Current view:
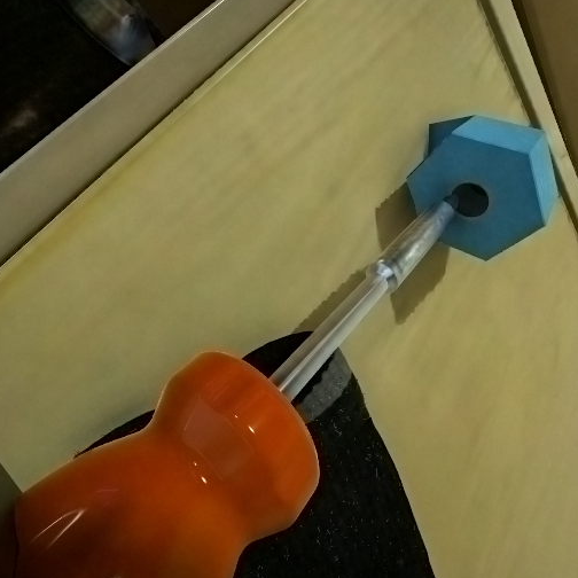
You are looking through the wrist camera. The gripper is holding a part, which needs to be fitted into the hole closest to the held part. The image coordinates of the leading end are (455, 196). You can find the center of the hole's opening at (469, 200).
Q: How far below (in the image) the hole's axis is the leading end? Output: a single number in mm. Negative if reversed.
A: -0.1
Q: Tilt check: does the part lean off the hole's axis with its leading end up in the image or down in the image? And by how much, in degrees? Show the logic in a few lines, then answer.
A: Leading end at (455, 196)
50 mm back along its center line: (397, 260)
If it were straight, that would be at (396, 260)
The difference has a component of 0.4 px up in the image
At about 2.86 px/mm, that's 0.4 / 2.86 = 0.1 mm
Its tail end leans asin(0.1 / 50) = 0° that way
Answer: 0°
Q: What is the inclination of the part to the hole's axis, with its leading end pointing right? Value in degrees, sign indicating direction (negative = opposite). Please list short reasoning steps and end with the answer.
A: Leading end at (455, 196)
50 mm back along its center line: (397, 260)
If it were straight, that would be at (396, 260)
The difference has a component of 1.0 px right
At about 3.43 px/mm, that's 1.0 / 3.43 = 0.3 mm
Its tail end leans asin(0.3 / 50) = 0° that way
Answer: 0
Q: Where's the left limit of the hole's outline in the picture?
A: (451, 195)
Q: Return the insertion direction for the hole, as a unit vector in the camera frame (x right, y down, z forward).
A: [0.59, -0.42, 0.69]
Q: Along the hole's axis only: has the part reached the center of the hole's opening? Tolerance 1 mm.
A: Yes
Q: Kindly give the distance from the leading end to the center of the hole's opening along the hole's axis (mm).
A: 0.4 mm
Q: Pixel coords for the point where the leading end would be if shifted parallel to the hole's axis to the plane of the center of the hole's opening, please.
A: (456, 196)
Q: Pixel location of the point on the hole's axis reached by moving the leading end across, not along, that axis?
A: (468, 200)
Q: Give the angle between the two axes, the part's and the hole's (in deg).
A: 0°
